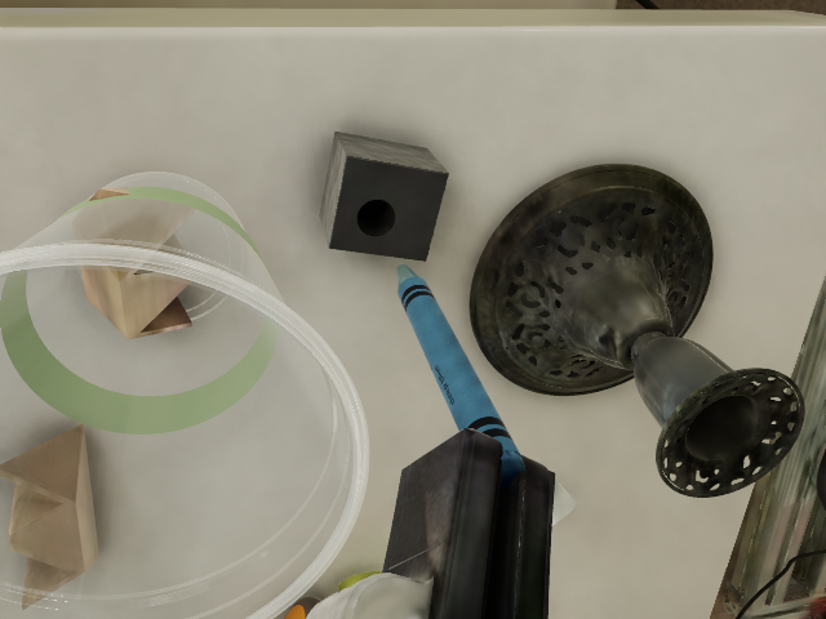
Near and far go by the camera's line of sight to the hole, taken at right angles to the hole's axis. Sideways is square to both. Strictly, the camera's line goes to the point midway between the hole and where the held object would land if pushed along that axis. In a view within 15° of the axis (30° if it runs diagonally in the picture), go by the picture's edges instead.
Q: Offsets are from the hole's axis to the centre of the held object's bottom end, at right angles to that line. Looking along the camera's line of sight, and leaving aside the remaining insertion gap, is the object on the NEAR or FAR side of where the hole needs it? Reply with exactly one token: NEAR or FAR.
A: FAR

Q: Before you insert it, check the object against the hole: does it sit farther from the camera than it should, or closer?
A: Farther

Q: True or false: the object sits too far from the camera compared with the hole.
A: True
